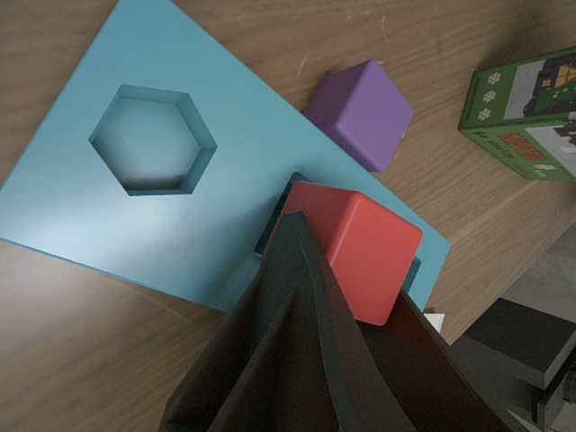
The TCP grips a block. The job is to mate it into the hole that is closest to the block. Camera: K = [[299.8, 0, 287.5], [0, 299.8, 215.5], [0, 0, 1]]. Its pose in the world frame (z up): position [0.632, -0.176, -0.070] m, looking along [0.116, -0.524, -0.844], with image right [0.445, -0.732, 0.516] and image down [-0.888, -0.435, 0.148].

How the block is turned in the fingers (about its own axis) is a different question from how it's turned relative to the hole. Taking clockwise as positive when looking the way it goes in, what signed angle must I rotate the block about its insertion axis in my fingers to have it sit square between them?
2°
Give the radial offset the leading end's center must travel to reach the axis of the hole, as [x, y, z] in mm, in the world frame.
[2.5, 0.4, 0.0]
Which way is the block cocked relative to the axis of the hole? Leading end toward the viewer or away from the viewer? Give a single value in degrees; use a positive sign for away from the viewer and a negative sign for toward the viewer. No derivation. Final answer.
+1
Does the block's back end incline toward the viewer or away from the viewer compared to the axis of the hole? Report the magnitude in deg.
Toward, 1 deg
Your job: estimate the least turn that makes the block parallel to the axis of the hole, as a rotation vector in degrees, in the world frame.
[0, 3, 0]
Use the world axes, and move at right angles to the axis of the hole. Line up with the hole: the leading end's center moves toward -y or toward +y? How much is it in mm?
+y, 0.4 mm
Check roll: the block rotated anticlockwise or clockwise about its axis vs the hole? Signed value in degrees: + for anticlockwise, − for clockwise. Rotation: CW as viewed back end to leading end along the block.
+5
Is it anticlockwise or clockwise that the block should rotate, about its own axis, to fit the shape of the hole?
Clockwise
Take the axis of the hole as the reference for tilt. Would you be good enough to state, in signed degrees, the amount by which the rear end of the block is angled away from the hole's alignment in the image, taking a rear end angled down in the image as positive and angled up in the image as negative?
+3°
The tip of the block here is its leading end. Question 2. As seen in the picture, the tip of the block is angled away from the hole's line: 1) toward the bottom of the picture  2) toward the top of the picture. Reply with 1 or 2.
2
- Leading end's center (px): (309, 236)
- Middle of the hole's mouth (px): (306, 230)
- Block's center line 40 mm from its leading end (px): (371, 264)
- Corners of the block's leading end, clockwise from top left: (294, 178), (355, 212), (323, 286), (256, 264)
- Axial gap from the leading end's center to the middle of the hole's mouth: 3.8 mm
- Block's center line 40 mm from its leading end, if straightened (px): (374, 259)
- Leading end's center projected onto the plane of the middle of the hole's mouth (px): (305, 234)
